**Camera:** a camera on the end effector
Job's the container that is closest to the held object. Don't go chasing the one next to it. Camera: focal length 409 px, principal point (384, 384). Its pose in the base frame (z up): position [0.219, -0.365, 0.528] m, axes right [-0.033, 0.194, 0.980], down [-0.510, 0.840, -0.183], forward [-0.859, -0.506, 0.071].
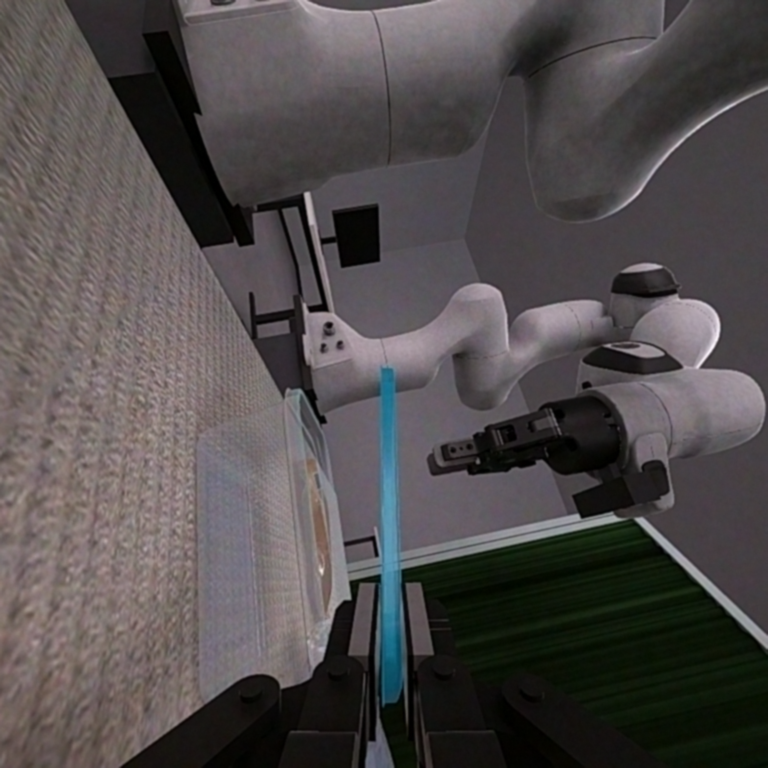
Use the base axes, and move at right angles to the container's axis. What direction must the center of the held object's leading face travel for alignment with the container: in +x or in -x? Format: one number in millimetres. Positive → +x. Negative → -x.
-12.6
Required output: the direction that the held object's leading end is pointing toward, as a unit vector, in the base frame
[0.03, -0.19, -0.98]
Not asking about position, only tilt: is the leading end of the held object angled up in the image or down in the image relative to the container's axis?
Up
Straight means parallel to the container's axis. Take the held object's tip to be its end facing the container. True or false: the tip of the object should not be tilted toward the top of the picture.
True
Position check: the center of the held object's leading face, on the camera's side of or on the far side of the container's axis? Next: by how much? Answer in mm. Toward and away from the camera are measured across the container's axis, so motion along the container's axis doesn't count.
Can't tell exactly from this view: probably between 28.0 mm to the camera's side and 9.0 mm to the camera's side. I'd look again from closer, or from another side.
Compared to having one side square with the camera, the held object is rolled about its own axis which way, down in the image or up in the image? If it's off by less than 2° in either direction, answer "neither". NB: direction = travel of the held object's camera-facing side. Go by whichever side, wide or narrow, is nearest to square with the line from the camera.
Up
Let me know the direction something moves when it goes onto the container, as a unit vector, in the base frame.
[0.00, 0.00, -1.00]
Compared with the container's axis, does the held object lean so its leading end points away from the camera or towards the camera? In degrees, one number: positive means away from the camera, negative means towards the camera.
0
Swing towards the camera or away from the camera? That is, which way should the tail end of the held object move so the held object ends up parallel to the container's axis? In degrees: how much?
0°
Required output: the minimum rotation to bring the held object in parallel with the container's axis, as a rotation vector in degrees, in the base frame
[11, 2, 0]
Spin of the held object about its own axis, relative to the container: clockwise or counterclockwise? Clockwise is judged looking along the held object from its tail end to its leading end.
Clockwise
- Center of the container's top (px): (330, 535)
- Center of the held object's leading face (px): (381, 524)
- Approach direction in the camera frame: [-0.98, 0.18, -0.07]
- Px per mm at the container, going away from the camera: 0.2
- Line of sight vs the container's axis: 83°
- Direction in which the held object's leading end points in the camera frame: [-1.00, 0.01, 0.00]
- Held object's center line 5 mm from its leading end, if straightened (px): (391, 522)
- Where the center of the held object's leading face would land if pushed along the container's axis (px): (327, 535)
